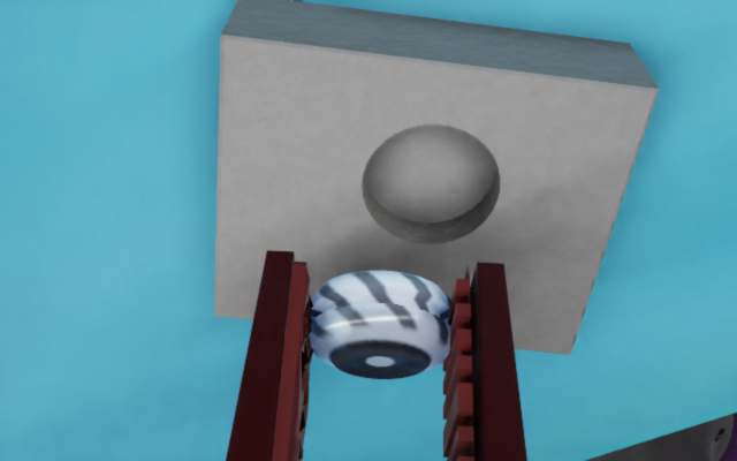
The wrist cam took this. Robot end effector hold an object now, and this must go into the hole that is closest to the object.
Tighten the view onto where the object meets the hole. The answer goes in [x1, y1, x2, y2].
[290, 0, 680, 390]
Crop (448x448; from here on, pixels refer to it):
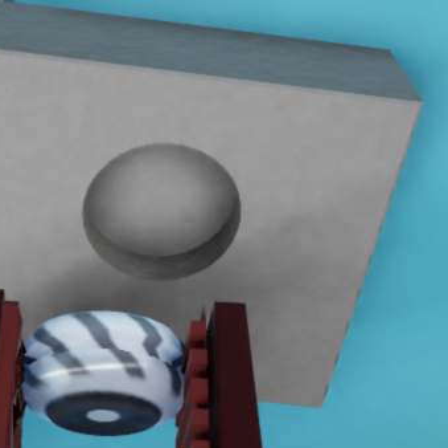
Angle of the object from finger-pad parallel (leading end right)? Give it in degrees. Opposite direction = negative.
0
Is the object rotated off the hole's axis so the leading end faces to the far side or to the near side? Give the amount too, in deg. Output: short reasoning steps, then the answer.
If it were straight, the object would be seen about 37° from end-on
It's seen about 64° from end-on
Its tail end leans 64 - 37 = 27° to the far side, so its leading end points to the near side
Answer: near side, 27°
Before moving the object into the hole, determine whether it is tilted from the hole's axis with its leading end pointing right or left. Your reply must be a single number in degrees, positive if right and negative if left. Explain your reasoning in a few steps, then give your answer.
Leading end at [106, 334]
10 mm back along its center line: [103, 402]
If it were straight, that would be at [104, 381]
The difference has a component of 2.8 px left
At about 7.58 px/mm, that's 2.8 / 7.58 = 0.4 mm
Its tail end leans asin(0.4 / 10) = 2° that way, so its leading end points right
Answer: 2
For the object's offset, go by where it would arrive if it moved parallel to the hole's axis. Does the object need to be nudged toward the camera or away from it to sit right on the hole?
Toward it
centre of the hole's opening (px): [161, 215]
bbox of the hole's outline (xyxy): [82, 142, 240, 281]
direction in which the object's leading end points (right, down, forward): [0.04, -0.86, 0.50]
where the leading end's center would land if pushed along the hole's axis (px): [107, 260]
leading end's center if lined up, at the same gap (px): [166, 286]
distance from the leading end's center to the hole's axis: 11.5 mm
